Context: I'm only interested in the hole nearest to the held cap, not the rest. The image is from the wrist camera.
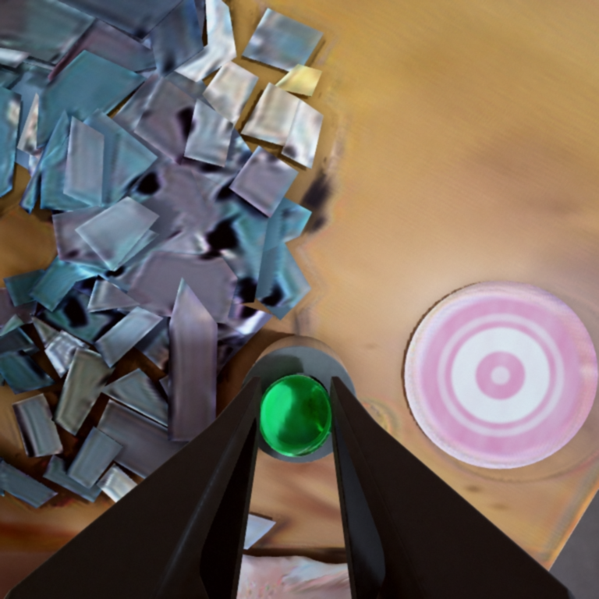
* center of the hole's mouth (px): (297, 405)
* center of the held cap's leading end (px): (296, 410)
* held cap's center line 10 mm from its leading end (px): (295, 414)
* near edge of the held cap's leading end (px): (299, 374)
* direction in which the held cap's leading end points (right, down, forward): [0.02, 0.23, 0.97]
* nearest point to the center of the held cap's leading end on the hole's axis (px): (296, 415)
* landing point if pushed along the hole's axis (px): (297, 400)
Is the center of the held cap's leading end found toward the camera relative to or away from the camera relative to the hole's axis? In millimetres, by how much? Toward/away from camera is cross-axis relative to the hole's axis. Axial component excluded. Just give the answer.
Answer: toward, 2 mm
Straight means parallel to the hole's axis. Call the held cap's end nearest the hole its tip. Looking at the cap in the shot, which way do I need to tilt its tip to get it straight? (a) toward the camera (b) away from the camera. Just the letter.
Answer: a
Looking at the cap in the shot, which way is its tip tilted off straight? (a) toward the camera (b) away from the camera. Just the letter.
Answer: b
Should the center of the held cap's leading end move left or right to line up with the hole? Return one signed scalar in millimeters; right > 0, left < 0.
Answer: 0
